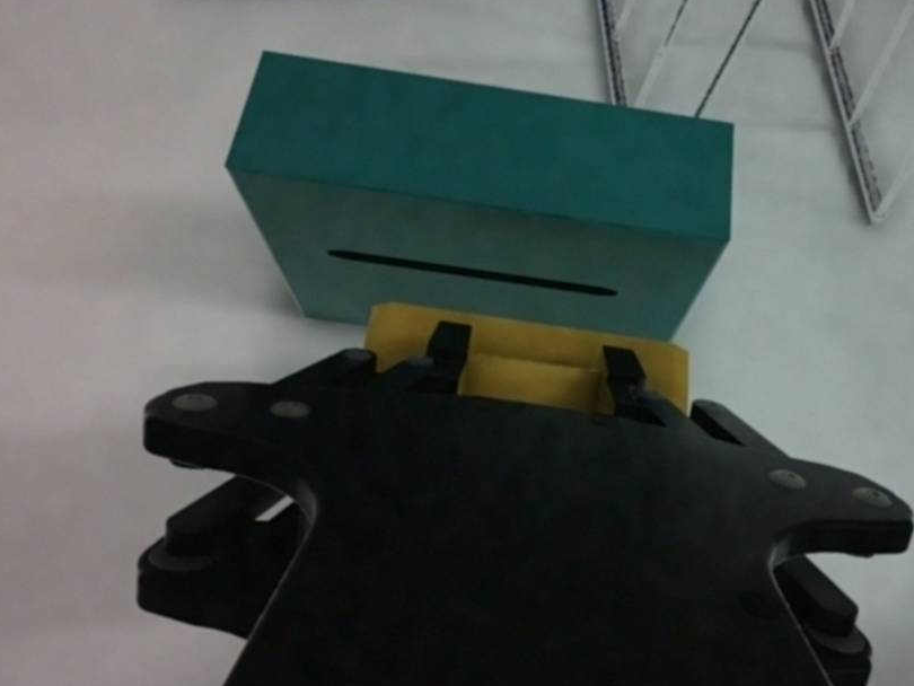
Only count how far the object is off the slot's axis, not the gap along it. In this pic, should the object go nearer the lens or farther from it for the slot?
Farther
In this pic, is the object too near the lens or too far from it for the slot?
Too near
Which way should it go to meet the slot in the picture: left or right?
Left
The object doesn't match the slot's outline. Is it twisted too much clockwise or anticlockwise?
clockwise
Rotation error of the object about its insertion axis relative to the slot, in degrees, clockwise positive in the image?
+2
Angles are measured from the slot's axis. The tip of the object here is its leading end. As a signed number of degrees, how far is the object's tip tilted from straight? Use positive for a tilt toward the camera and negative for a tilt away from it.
-5°
